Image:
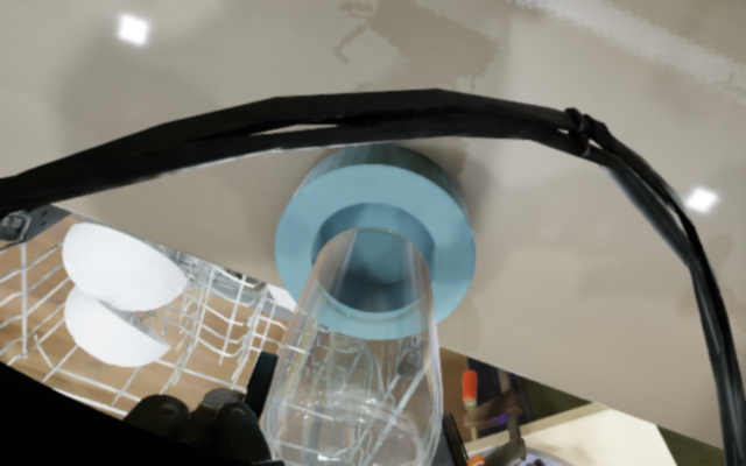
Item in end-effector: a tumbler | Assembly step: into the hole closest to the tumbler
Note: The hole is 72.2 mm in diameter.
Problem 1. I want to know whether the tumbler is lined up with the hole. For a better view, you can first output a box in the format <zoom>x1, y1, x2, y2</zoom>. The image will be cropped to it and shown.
<zoom>210, 106, 570, 466</zoom>
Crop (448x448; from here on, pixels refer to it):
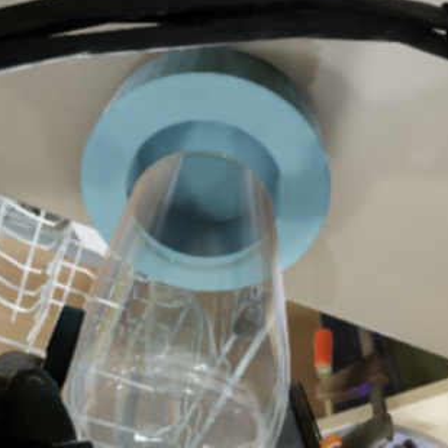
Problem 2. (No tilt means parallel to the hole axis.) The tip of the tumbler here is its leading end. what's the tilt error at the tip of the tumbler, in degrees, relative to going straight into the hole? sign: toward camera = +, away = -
+3°
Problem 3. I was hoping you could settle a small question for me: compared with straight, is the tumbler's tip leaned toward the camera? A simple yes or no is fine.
Yes
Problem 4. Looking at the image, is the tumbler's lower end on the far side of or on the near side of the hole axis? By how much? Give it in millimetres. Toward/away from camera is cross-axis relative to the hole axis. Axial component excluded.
8.2 mm to the far side
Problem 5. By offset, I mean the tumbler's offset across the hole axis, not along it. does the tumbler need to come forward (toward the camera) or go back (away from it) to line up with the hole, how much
forward, 8.2 mm
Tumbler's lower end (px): (201, 212)
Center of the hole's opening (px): (203, 192)
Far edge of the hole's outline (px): (193, 256)
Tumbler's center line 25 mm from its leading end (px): (196, 246)
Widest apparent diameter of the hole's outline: 158 px
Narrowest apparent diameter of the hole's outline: 136 px
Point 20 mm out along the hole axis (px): (199, 216)
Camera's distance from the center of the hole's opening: 26.3 cm
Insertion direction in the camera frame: [0.08, -0.45, 0.89]
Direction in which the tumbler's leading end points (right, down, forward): [0.08, -0.49, 0.87]
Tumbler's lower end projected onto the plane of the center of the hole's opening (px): (202, 208)
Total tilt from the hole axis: 3°
